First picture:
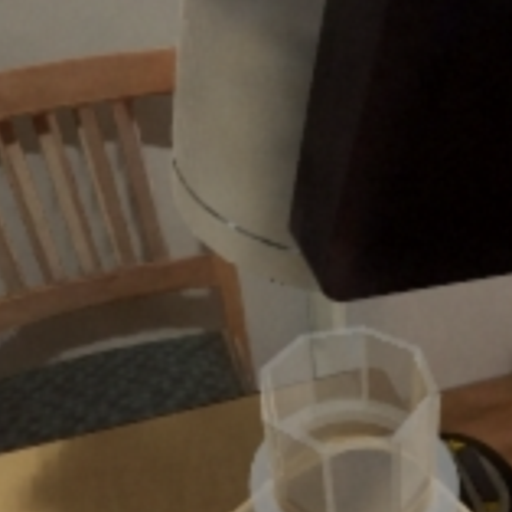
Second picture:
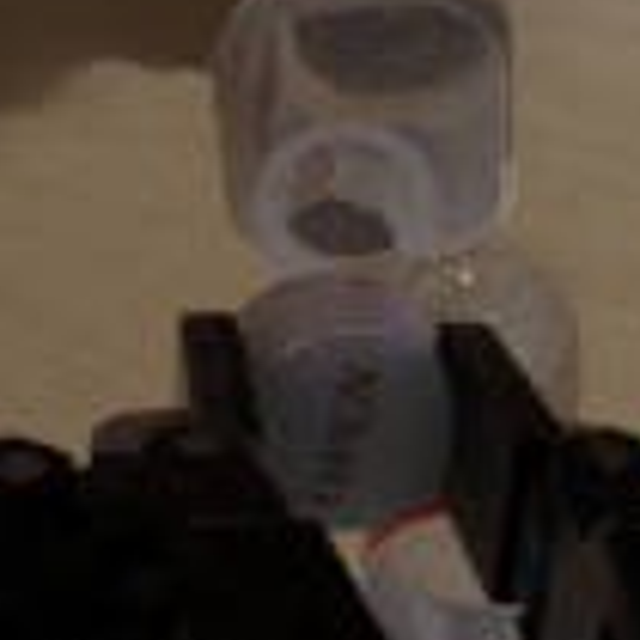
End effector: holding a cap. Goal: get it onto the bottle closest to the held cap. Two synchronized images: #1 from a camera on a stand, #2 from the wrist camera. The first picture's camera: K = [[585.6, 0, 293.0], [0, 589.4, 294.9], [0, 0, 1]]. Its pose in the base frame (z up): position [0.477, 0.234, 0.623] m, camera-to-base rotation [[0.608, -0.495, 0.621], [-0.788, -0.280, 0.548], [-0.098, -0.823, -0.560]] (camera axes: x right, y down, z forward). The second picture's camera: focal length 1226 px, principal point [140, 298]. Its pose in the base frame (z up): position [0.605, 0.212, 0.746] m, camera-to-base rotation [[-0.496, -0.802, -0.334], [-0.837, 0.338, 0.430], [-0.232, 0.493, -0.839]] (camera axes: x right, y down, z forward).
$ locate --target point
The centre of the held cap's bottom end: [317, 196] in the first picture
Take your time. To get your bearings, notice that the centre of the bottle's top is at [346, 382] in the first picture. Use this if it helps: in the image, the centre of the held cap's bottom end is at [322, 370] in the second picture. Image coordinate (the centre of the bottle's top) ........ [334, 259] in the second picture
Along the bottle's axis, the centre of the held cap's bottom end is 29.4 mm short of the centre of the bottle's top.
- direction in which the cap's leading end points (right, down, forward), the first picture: [-0.15, 0.72, 0.68]
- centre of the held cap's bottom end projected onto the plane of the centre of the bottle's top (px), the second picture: [341, 274]
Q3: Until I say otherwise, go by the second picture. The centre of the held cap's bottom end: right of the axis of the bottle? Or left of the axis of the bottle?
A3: right
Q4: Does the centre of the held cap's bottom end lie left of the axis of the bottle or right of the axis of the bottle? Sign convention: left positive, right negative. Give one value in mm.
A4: -1.6
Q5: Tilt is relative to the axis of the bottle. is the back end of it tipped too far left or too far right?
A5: right
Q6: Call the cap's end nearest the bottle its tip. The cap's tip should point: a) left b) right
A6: b
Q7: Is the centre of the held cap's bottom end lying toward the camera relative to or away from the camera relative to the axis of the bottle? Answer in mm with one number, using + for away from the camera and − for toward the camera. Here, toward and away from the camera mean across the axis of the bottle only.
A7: 2.5
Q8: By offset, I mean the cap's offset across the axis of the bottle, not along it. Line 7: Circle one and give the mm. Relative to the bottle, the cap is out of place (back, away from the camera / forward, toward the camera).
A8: Back, away from the camera, 2.5 mm
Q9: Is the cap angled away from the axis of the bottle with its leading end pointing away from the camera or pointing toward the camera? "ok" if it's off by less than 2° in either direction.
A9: away
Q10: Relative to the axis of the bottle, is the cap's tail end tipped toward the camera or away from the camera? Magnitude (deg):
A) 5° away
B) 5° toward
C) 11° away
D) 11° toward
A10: D
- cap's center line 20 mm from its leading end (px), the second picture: [344, 432]
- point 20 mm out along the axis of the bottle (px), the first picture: [338, 259]
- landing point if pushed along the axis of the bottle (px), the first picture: [333, 394]
